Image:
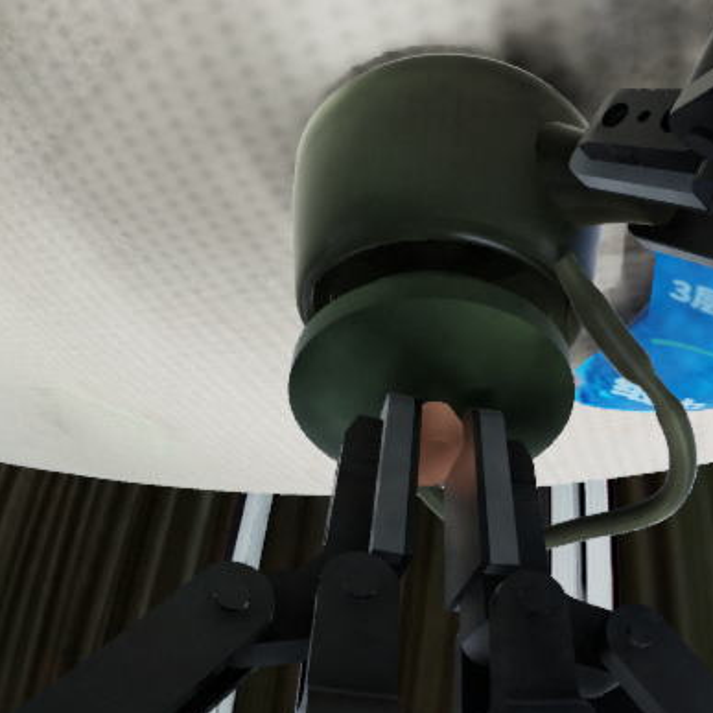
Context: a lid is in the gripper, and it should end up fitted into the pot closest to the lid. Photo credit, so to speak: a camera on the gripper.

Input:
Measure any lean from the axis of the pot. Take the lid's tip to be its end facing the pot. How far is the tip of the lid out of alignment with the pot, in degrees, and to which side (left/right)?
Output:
2.5 degrees, left
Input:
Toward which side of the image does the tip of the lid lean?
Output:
Left
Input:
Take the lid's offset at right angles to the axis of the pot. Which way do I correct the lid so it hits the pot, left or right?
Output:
right
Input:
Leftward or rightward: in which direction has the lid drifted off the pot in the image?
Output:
Leftward
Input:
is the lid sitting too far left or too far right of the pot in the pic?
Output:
too far left
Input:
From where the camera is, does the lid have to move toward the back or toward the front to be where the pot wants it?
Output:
back
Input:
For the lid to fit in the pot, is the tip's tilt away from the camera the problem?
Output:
Yes
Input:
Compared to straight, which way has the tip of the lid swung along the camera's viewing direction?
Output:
Away from the camera
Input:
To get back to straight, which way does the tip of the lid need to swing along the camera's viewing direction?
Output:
Toward the camera
